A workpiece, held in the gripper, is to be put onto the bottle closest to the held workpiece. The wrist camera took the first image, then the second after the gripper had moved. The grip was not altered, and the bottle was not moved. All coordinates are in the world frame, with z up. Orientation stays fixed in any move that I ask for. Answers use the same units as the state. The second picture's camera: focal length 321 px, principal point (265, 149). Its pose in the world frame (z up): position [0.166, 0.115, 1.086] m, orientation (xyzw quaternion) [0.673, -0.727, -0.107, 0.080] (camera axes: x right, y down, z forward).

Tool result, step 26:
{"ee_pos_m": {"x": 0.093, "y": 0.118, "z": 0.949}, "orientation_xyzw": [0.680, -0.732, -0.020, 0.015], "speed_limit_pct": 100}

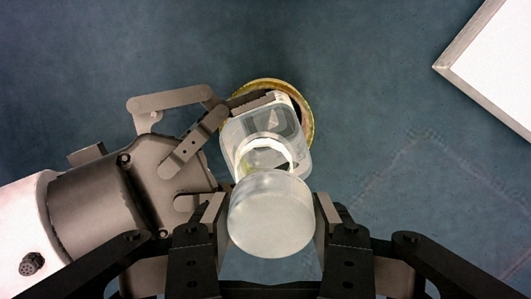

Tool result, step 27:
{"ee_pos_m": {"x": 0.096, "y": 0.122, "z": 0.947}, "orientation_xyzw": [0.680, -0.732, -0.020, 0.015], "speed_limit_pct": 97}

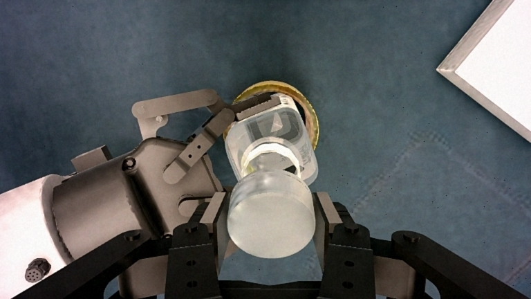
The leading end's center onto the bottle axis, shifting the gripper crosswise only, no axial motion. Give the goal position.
{"x": 0.099, "y": 0.122, "z": 0.947}

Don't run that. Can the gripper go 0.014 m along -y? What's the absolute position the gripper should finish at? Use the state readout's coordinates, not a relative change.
{"x": 0.096, "y": 0.108, "z": 0.947}
